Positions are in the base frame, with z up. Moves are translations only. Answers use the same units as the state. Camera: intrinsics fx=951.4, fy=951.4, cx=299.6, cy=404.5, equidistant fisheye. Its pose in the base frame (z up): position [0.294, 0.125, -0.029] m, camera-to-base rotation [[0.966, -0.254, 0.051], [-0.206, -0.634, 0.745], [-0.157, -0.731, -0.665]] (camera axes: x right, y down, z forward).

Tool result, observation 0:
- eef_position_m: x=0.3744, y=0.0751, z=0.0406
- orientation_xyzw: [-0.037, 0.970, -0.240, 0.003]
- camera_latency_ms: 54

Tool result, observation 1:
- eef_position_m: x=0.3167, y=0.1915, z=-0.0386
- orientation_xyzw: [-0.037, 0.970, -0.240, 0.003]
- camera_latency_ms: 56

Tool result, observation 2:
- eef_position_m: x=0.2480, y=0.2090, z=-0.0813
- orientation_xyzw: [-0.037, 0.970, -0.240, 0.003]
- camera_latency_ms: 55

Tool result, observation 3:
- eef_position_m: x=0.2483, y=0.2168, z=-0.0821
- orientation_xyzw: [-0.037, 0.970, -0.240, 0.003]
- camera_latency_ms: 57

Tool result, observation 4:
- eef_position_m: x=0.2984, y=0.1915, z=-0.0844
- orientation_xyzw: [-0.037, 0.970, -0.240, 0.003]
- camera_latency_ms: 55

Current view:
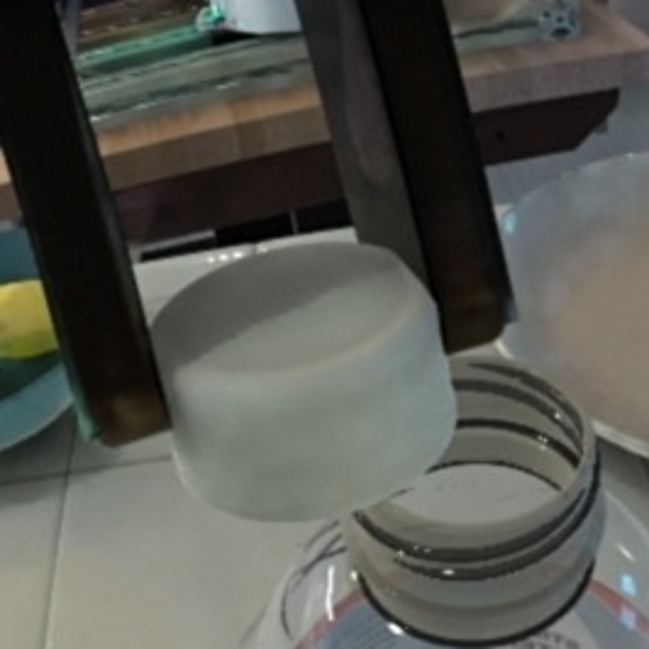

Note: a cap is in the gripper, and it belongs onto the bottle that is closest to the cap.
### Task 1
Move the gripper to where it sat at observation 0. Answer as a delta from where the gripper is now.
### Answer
x=0.0760, y=-0.1164, z=0.1250
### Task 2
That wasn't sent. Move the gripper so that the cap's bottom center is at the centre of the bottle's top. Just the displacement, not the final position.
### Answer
x=0.0143, y=-0.0011, z=-0.0049
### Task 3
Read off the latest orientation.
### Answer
[-0.037, 0.970, -0.240, 0.003]
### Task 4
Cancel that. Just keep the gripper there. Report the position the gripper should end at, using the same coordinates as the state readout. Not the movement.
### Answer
x=0.2984, y=0.1915, z=-0.0844
